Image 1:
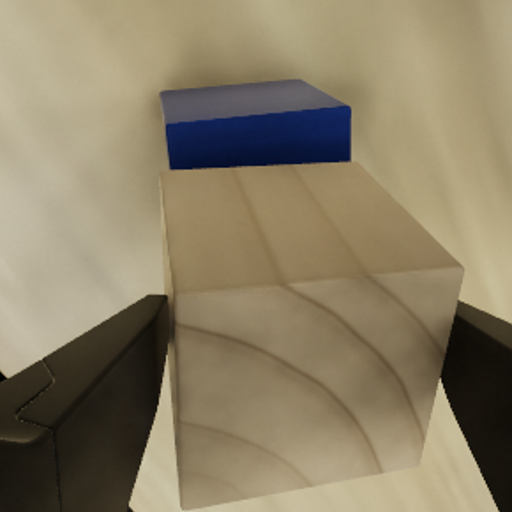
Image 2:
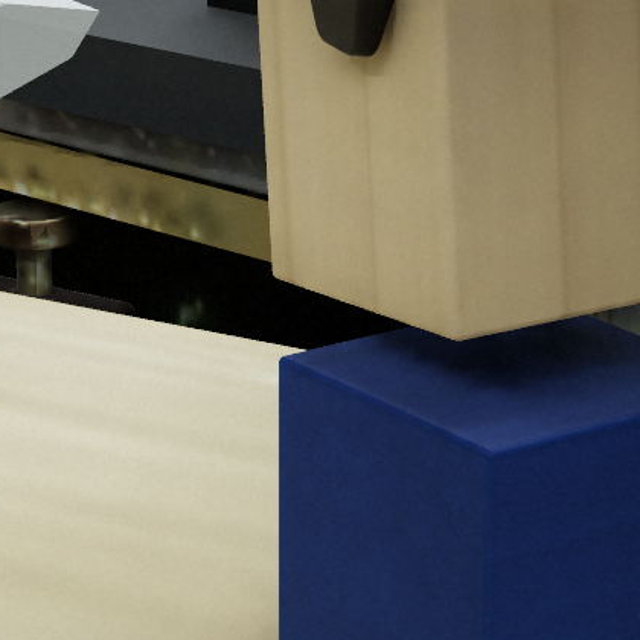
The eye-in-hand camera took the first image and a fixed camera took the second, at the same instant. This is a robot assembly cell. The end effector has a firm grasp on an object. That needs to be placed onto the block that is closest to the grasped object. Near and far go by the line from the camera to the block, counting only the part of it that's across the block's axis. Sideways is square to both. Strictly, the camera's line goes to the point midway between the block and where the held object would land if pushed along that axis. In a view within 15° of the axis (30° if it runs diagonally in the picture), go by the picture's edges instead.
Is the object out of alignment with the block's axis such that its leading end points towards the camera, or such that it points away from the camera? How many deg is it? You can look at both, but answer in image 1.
towards, 5°
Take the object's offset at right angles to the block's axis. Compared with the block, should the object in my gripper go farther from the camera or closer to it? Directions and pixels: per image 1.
It should go closer to the camera.
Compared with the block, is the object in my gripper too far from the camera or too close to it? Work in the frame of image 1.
It's too far from the camera.
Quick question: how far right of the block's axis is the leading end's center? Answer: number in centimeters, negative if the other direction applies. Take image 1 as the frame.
-0.79
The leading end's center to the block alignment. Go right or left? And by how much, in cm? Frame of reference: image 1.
right, 0.79 cm
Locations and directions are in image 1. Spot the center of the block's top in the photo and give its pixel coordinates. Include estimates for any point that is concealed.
(266, 203)
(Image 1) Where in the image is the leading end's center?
(259, 252)
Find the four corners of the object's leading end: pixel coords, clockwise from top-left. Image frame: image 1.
(159, 169), (359, 159), (339, 317), (165, 338)
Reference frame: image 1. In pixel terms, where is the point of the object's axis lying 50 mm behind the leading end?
(316, 394)
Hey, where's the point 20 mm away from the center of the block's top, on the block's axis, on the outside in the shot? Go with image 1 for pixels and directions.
(283, 233)
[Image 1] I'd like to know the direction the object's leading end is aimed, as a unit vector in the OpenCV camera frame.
[-0.22, -0.40, 0.89]
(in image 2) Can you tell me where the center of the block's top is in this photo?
(517, 368)
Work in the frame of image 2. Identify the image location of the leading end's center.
(504, 280)
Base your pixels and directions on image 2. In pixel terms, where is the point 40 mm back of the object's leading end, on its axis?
(494, 17)
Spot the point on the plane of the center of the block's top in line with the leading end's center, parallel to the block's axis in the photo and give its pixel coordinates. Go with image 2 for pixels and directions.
(503, 346)
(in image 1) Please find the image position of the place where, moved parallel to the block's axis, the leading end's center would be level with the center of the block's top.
(251, 235)
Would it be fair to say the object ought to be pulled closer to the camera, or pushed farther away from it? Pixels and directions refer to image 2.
pulled
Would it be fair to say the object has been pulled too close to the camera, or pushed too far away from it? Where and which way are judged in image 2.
pushed
